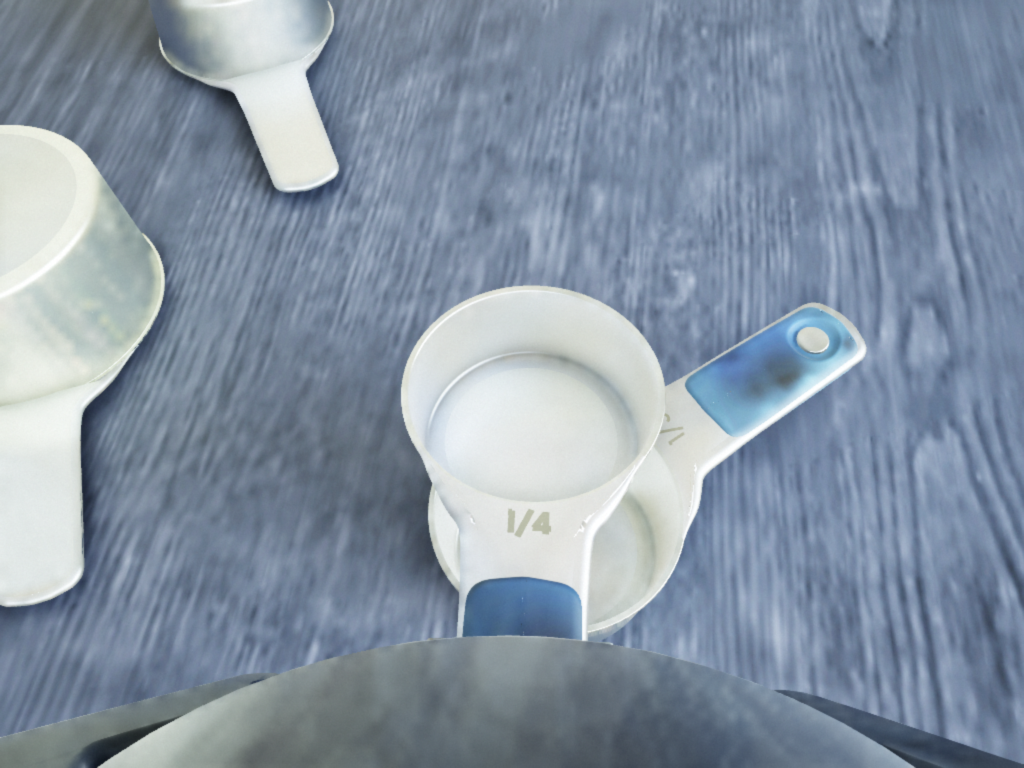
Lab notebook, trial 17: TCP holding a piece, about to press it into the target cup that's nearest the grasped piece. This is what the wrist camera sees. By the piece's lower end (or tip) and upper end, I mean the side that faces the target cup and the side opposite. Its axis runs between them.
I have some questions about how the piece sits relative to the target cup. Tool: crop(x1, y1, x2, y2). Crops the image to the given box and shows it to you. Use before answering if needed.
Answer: crop(290, 250, 800, 760)
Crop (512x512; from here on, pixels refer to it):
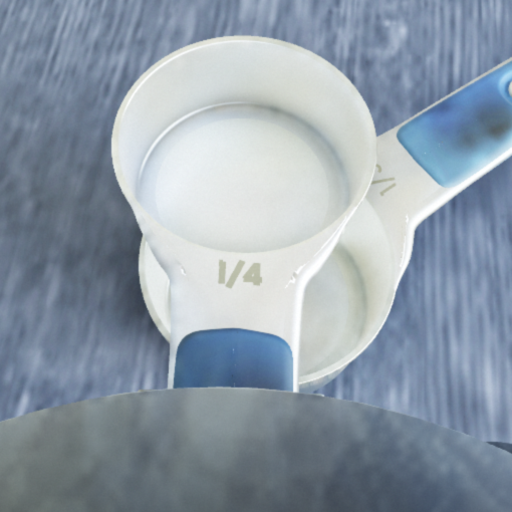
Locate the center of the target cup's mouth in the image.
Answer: (267, 257)
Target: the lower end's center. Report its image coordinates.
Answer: (242, 191)
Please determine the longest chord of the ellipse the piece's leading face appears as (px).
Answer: 217
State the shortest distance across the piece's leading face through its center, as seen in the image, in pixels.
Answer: 189
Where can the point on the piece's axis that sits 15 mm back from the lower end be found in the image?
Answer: (243, 160)
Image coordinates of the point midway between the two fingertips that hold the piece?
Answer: (230, 444)
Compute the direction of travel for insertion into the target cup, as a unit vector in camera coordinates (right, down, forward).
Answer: [0.02, 0.53, 0.85]
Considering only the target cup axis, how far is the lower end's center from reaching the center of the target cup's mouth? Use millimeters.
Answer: 11.4 mm
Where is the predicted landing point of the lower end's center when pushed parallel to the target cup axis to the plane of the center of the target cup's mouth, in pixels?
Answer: (241, 212)
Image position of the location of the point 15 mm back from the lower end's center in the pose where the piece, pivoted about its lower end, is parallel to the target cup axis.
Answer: (242, 161)
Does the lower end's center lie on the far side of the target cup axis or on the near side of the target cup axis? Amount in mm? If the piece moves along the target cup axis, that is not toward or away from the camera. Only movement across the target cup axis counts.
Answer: 12.7 mm to the far side
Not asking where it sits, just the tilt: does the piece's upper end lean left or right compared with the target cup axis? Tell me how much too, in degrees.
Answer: 1° right
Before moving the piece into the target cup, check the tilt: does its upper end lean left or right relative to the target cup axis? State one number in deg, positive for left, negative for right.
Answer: -1
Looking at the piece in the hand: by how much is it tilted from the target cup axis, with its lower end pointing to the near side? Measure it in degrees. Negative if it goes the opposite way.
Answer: 1
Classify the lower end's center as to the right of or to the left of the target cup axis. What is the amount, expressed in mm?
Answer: 7.1 mm left
